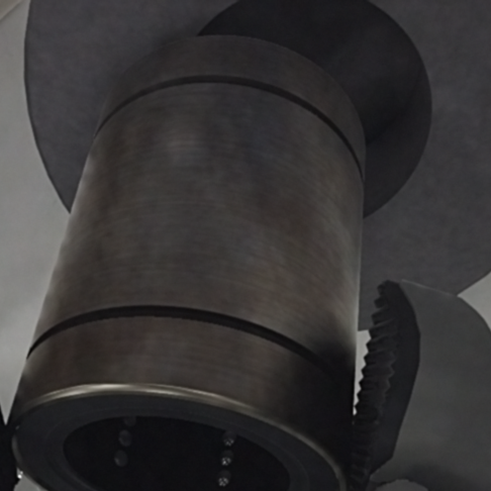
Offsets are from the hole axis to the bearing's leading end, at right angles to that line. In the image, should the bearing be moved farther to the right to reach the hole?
Yes
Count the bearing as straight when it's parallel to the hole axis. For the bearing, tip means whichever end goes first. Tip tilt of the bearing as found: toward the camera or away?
As found, the tip is tilted 14.5° toward the camera.
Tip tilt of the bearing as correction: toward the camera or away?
As correction, the tip should be tilted 14.5° away from the camera.
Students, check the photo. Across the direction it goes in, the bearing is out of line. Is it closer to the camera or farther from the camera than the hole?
Farther
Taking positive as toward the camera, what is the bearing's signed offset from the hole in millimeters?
-1.9 mm
